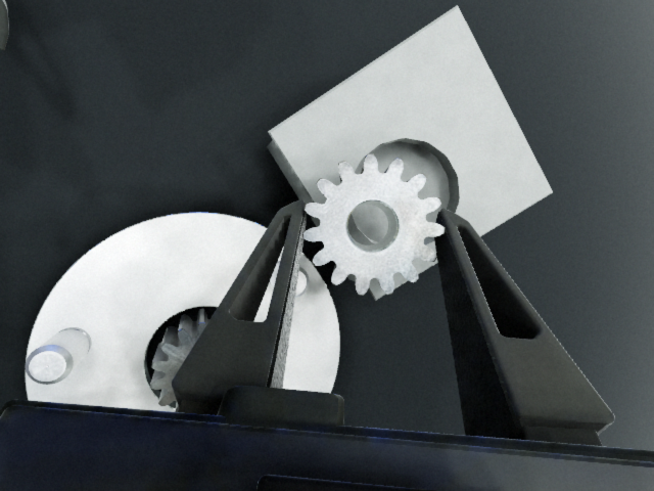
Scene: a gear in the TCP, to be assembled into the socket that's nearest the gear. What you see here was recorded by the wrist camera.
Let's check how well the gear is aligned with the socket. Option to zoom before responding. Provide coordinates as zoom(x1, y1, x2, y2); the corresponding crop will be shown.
zoom(240, 20, 580, 360)
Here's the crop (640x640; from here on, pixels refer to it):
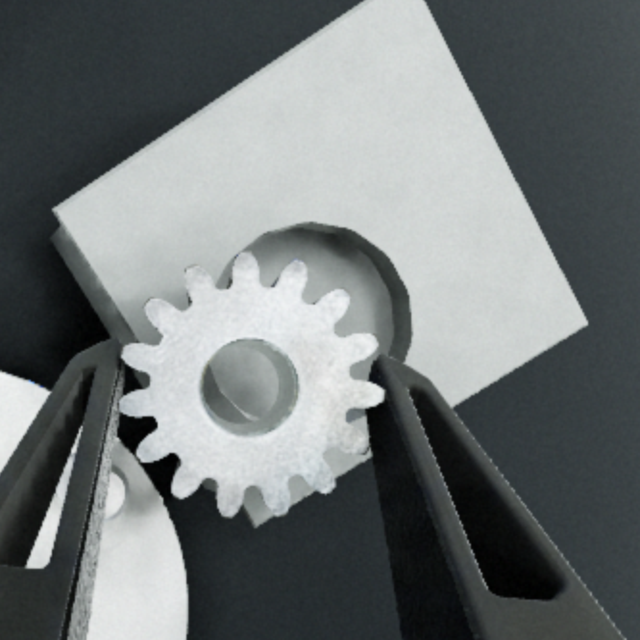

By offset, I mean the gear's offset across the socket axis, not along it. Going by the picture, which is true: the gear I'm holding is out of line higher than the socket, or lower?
lower

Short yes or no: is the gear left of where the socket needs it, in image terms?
Yes

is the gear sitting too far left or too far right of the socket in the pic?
too far left

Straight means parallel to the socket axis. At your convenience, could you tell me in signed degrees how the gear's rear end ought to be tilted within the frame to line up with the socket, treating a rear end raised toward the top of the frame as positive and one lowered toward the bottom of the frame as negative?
-6°

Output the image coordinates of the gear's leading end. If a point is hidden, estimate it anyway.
[240, 385]

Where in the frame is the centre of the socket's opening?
[308, 331]

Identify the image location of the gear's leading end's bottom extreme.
[238, 493]

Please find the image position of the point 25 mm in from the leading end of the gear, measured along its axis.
[249, 387]

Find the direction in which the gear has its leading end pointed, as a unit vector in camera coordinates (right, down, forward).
[0.06, -0.07, 1.00]

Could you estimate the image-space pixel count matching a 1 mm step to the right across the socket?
4.6

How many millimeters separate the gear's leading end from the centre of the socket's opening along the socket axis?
Unclear from nearly end-on: probably 11 to 28 mm. A look from the side would settle it.

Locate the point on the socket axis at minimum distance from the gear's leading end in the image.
[328, 334]

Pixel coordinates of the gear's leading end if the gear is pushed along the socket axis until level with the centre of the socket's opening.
[229, 376]
